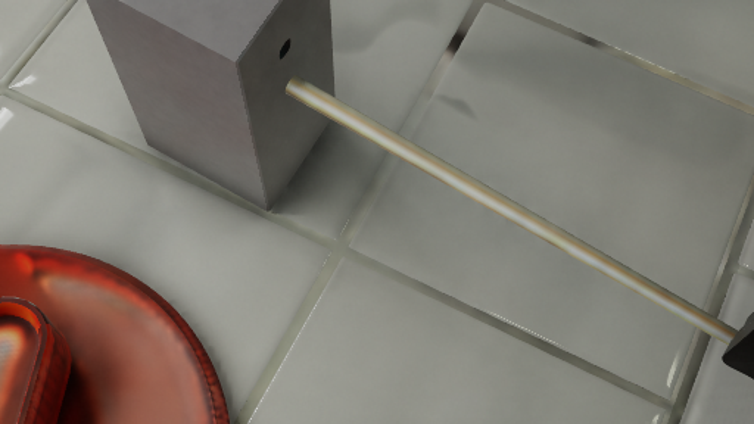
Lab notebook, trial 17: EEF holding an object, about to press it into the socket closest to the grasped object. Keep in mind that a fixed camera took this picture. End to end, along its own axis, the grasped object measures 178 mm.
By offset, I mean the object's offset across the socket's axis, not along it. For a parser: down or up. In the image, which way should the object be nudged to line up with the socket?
up

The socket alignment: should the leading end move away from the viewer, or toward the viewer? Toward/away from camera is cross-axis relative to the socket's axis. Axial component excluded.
Away

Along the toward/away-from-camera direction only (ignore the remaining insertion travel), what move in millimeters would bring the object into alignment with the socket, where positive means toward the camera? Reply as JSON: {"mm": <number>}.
{"mm": -8.6}

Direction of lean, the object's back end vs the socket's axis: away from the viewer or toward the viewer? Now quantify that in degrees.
Away, 4°

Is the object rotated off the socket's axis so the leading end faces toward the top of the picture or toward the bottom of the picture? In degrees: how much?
Up, 2°

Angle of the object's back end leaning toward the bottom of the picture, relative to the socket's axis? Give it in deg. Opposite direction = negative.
+2

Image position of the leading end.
(290, 83)

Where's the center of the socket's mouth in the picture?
(285, 48)

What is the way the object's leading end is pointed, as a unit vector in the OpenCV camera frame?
[-0.86, -0.50, 0.11]

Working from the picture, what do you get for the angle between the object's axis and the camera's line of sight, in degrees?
77°

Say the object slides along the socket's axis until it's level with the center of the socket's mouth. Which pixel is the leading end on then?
(261, 68)
